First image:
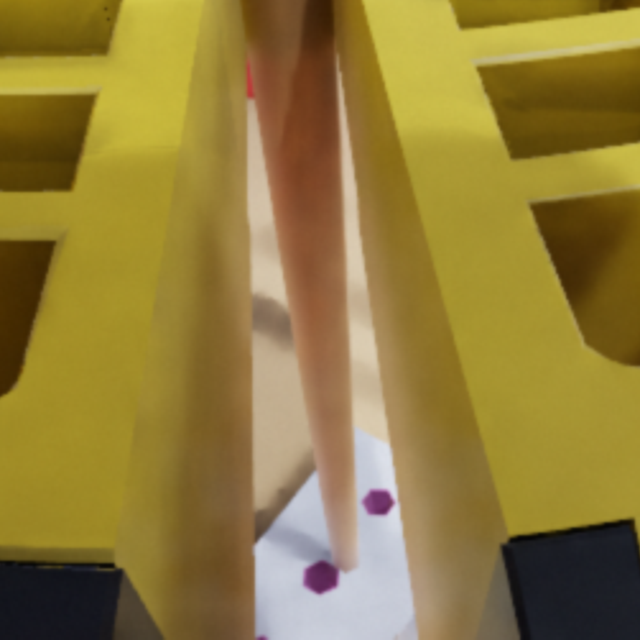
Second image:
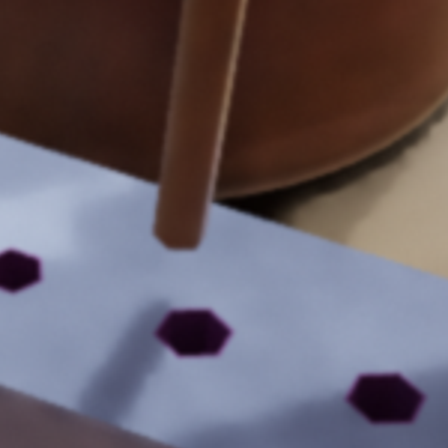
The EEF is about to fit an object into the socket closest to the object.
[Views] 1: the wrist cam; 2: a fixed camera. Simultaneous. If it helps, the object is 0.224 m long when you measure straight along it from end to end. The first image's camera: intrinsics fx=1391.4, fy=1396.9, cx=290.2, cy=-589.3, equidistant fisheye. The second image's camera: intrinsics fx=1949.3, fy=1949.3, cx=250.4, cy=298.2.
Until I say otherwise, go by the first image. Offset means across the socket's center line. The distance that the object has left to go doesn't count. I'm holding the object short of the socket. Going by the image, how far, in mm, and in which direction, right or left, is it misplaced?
4.9 mm, right

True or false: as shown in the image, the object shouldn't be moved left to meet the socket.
False

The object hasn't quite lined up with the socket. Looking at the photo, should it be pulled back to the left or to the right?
It should be pulled back to the left.

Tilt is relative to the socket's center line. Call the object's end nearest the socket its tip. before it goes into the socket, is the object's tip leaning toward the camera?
no
